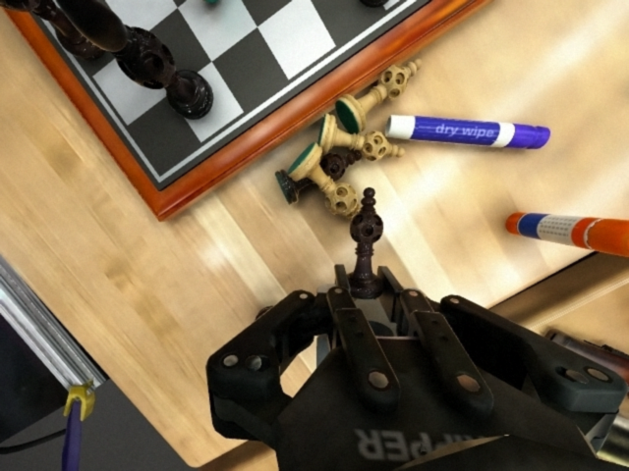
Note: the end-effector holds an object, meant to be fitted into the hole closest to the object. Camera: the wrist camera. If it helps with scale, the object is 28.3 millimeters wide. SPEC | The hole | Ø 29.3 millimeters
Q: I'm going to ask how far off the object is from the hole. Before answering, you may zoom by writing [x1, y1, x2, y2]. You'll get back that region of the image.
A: [250, 160, 490, 400]
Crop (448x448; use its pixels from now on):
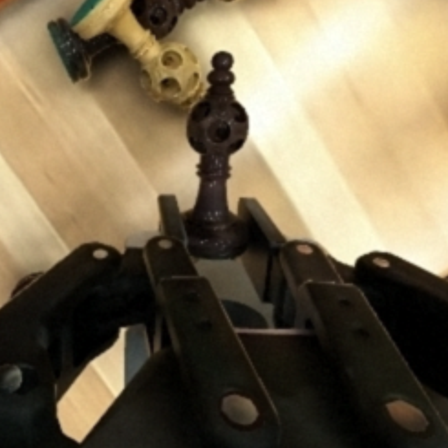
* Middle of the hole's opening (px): (225, 320)
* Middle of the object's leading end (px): (208, 242)
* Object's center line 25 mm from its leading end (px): (212, 177)
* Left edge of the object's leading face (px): (170, 238)
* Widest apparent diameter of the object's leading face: 78 px
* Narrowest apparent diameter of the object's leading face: 33 px
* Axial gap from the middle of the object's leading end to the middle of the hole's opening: 26.5 mm
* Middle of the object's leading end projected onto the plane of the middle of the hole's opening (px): (206, 308)

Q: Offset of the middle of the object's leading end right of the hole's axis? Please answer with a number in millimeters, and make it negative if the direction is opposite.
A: -7.1

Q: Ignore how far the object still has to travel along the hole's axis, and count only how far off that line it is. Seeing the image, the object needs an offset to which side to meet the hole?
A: The right

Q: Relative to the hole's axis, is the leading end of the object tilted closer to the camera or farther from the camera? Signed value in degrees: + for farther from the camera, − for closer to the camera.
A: 3

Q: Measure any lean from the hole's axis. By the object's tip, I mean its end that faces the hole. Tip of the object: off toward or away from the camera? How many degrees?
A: Away, 3°

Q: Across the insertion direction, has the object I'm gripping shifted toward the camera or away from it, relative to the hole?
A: It has shifted away from the camera.

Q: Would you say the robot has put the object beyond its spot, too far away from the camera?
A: Yes

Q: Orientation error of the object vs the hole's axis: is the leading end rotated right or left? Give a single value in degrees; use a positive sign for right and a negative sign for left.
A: -1
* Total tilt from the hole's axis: 3 deg
